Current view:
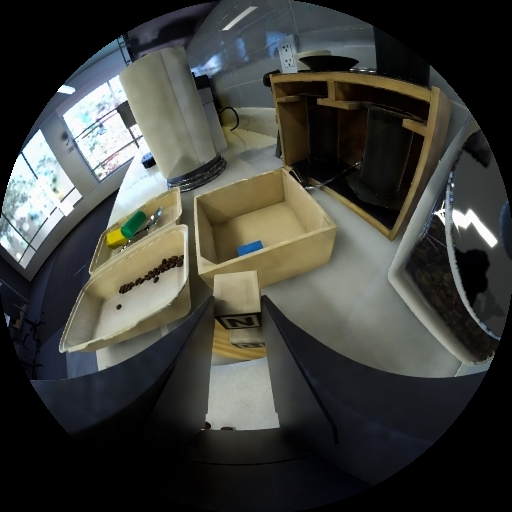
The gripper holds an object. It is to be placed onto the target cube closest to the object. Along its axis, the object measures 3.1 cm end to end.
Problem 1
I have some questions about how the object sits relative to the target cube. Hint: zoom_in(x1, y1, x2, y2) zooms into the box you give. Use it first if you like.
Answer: zoom_in(220, 250, 320, 350)
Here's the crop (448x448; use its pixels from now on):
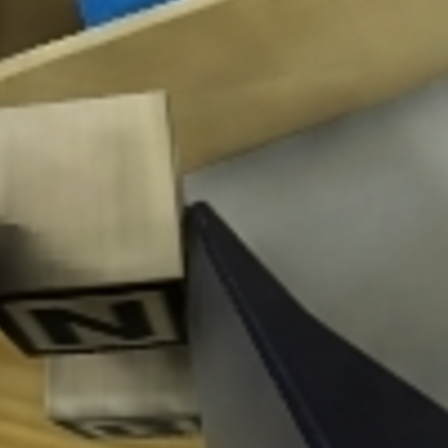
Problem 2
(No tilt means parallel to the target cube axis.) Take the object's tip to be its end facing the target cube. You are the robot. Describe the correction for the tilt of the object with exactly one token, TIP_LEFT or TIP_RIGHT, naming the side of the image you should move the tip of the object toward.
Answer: TIP_RIGHT
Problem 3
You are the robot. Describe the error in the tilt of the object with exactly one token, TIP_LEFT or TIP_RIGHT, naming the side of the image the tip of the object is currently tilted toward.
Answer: TIP_LEFT
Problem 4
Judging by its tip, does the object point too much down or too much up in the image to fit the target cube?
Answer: down
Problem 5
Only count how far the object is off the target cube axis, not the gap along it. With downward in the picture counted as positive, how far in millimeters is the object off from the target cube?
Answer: -9.2 mm
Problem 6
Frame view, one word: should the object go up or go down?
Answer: down
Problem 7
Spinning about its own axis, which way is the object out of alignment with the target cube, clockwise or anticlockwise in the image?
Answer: It's out anticlockwise.
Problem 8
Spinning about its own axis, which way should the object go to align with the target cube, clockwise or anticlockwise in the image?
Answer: It should go clockwise.
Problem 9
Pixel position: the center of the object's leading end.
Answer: [107, 270]
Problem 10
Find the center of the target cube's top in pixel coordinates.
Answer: [120, 340]
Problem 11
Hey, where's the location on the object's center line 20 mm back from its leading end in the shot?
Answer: [86, 220]
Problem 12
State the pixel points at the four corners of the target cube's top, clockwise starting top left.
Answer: [45, 272], [196, 259], [205, 413], [42, 421]
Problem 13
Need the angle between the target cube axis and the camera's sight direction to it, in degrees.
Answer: 19
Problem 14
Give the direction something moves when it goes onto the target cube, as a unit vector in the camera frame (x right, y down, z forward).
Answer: [0.19, 0.57, 0.80]
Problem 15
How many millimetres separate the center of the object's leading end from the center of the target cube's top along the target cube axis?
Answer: Unclear at this size: about 1 to 17 mm. A closer look would settle it.
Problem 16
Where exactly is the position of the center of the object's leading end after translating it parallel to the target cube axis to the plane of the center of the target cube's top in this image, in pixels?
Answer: [125, 292]
